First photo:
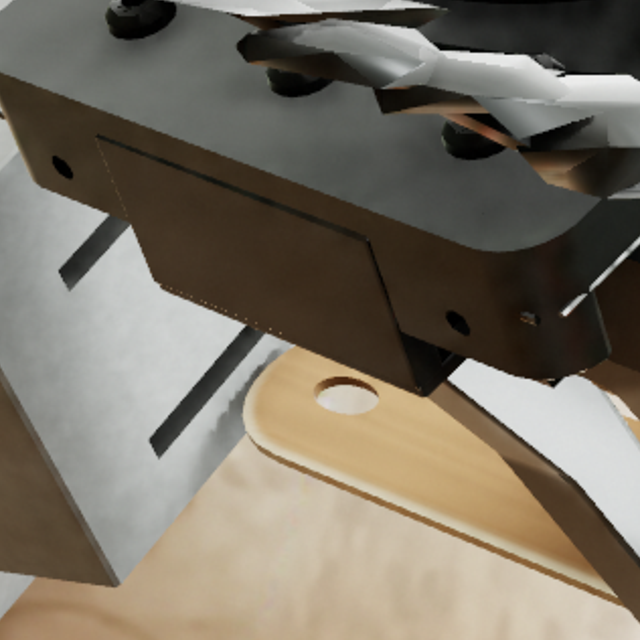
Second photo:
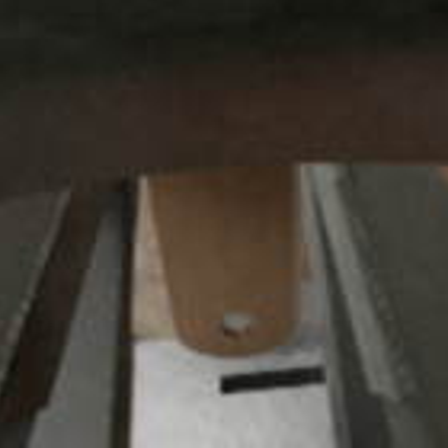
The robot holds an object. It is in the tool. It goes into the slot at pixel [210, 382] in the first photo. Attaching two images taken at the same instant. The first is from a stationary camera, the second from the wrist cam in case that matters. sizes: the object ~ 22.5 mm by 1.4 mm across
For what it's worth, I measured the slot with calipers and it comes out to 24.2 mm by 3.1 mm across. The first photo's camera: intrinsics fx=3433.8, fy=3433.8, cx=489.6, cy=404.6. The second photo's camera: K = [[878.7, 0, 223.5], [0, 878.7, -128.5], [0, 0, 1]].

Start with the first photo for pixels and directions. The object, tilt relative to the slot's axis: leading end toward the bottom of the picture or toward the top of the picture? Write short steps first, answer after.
Leading end at (270, 369)
30 mm back along its center line: (453, 441)
If it were straight, that would be at (471, 386)
The difference has a component of 56.4 px toward the bottom of the picture
At about 8.88 px/mm, that's 56.4 / 8.88 = 6.4 mm
Its rear end leans asin(6.4 / 30) = 12° that way, so its leading end points toward the top of the picture
So: Up
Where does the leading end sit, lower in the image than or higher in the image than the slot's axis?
Higher
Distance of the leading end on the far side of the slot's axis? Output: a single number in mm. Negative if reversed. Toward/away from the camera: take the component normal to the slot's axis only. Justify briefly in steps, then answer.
The first photo: leading end at (270, 369), slot at (210, 382)
The second photo: leading end at (240, 354), slot at (284, 378)
Let g be the gap along the axis, d the offset away from the first photo's camera, and s the offset downward in the first photo
s ≈ -2.1 mm
In the first photo it looks 6.9 mm out along the axis: 0.75 g + 0.67 d = 6.9
In the second photo it looks 7.8 mm out along the axis: 0.31 g + 0.92 d + 0.25 s = 7.8
Solving: g = 1.6 mm, d = 8.5 mm
So: 8.5
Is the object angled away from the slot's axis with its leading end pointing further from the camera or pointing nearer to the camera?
Further
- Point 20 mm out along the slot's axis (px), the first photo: (343, 393)
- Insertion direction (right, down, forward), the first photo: [-0.79, -0.07, 0.60]
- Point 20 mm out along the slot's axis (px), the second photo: (261, 344)
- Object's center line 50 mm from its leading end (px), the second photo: (226, 206)
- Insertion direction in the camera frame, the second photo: [0.23, 0.69, 0.69]
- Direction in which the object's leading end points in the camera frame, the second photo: [0.05, 0.79, 0.62]
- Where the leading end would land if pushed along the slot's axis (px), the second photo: (242, 357)
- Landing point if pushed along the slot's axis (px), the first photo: (260, 368)
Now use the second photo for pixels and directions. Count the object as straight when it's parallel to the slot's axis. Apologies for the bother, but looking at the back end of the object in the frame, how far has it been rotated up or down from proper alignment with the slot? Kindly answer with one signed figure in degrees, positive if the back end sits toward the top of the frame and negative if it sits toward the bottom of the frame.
+7°
